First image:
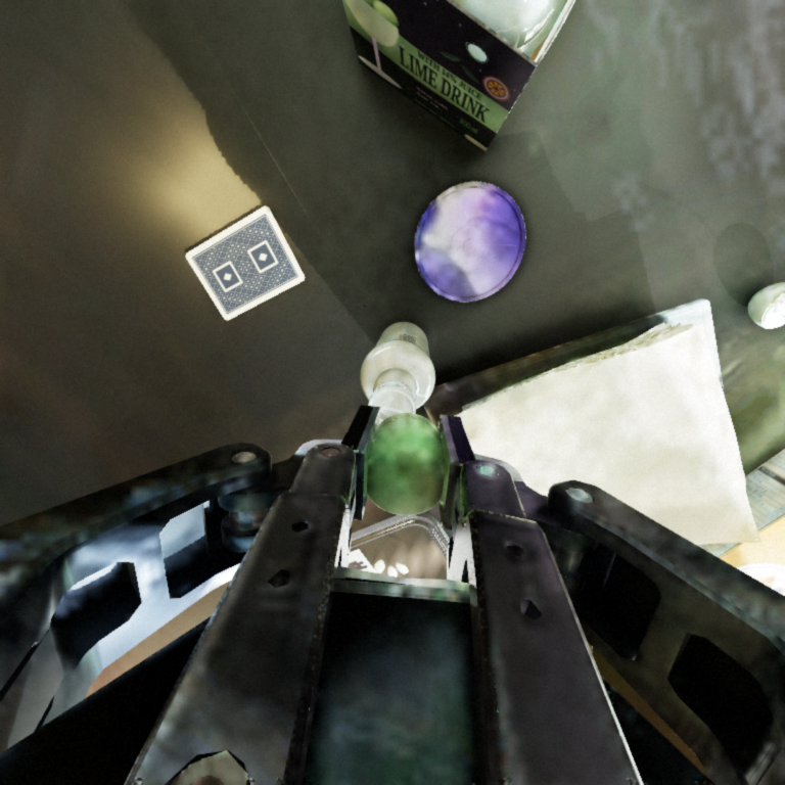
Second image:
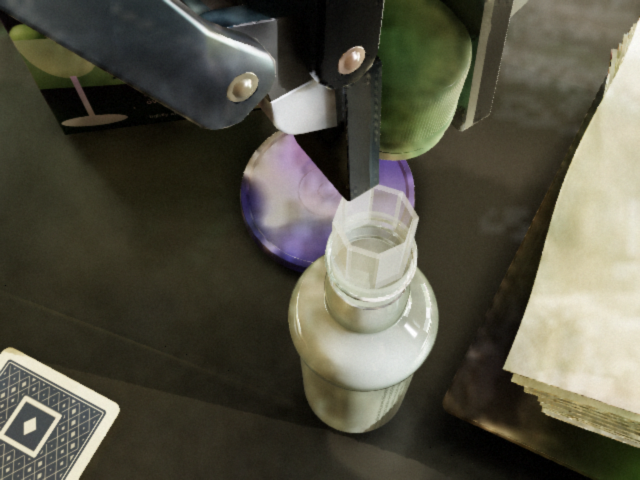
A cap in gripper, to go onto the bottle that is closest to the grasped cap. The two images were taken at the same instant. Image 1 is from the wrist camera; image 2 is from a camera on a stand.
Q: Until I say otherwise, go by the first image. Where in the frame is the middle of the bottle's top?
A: (388, 427)
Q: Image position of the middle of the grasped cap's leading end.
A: (407, 442)
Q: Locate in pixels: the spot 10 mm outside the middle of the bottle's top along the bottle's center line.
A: (386, 438)
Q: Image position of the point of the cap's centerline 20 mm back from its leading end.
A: (404, 480)
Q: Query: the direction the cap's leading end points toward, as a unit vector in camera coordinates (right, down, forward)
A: [0.09, -0.44, 0.89]
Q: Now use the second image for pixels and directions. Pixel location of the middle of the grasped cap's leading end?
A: (390, 109)
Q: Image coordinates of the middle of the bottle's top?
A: (375, 220)
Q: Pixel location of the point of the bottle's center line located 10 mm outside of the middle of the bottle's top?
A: (378, 199)
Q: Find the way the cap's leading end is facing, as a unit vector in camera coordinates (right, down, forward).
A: [-0.02, 0.37, 0.93]
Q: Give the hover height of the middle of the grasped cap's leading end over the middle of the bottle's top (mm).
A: 27.3 mm
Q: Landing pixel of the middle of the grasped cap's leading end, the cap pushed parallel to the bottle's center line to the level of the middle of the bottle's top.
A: (381, 175)
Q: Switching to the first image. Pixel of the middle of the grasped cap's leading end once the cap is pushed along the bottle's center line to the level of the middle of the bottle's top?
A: (409, 410)
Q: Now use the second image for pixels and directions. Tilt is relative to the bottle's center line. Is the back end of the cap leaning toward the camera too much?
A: Yes
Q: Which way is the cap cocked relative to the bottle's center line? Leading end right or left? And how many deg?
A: left, 3 degrees
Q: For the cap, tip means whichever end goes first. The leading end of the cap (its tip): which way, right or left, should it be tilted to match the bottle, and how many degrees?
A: Right, 3°
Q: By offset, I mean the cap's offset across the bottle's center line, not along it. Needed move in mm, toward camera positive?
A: 12.6 mm
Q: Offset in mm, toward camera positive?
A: -12.6 mm
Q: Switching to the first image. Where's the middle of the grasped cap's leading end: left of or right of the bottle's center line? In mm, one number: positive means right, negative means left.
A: +8.3
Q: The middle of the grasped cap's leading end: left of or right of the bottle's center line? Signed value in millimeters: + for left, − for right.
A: -8.3
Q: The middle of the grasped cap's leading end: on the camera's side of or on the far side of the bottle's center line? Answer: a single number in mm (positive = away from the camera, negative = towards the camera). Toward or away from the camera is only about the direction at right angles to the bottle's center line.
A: -9.4
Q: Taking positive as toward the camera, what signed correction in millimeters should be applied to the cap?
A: -9.4 mm
